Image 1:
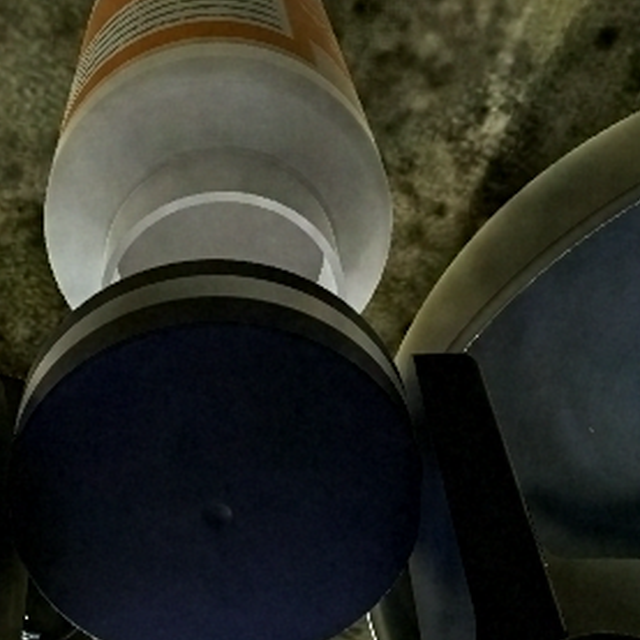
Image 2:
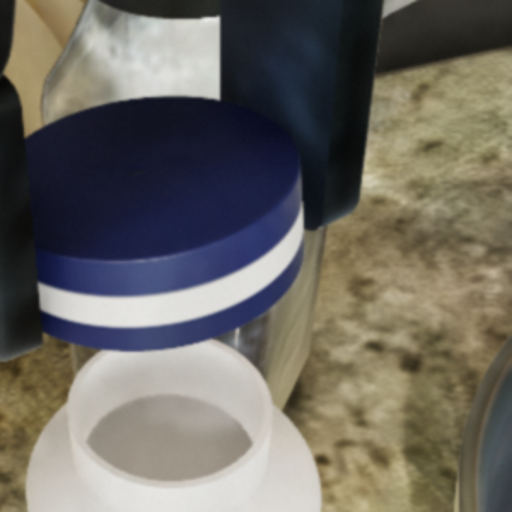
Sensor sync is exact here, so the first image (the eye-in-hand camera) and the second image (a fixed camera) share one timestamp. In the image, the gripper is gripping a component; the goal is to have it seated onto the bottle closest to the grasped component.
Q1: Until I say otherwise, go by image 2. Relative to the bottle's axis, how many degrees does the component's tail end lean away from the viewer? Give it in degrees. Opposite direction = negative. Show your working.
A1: If it were straight, the component would be seen about 48° from end-on
It's seen about 54° from end-on
Its tail end leans 54 - 48 = 6° away from the viewer, so its leading end points toward the viewer
=> +6
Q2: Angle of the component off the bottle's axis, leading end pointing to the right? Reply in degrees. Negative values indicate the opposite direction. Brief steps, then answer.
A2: Leading end at (145, 253)
10 mm back along its center line: (139, 191)
If it were straight, that would be at (143, 195)
The difference has a component of 4.4 px to the left
At about 7.96 px/mm, that's 4.4 / 7.96 = 0.6 mm
Its tail end leans asin(0.6 / 10) = 3° that way, so its leading end points to the right
=> +3
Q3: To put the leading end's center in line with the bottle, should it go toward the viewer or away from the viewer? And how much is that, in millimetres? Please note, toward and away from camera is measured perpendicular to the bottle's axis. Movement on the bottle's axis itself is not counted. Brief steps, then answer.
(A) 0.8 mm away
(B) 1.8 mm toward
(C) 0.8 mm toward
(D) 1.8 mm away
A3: Image 2: leading end at (145, 253), bottle at (167, 404)
Image 1: leading end at (214, 442), bottle at (223, 309)
Let g be the gap along the axis, d the offset away from image 2's camera, and s the offset to the right in image 2
s ≈ -2.5 mm
In image 2 it looks 20.2 mm out along the axis: 0.63 g + 0.78 d + 0.01 s = 20.2
In image 1 it looks 13.5 mm out along the axis: 0.49 g - 0.75 d + 0.45 s = 13.5
Solving: g = 31.1 mm, d = 0.8 mm
=> C
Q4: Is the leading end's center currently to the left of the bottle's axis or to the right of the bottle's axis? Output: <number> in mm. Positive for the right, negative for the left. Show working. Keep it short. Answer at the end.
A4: Leading end at (145, 253), bottle at (167, 404)
Gap along the axis ≈ 31.0 mm
Pushed straight on, it lands at (150, 399)
Its miss has a component of 16.4 px to the left
Scale that way ≈ 6.45 px/mm
Offset = 16.4 / 6.45 = 2.5 mm
=> -2.5
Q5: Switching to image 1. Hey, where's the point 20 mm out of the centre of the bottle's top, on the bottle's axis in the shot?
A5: (228, 397)
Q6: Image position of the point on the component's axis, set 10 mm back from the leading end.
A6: (216, 495)
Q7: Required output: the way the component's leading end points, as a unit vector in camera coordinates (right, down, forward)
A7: [-0.04, -0.54, 0.84]
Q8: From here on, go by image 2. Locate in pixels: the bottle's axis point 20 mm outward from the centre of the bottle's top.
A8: (166, 315)
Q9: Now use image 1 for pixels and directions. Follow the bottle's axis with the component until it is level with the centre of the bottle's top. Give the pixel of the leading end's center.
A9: (209, 295)
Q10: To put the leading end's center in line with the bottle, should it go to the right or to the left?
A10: Right
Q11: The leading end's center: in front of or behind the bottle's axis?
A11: In front
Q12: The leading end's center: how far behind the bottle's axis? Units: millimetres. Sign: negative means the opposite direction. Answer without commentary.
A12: -2.1
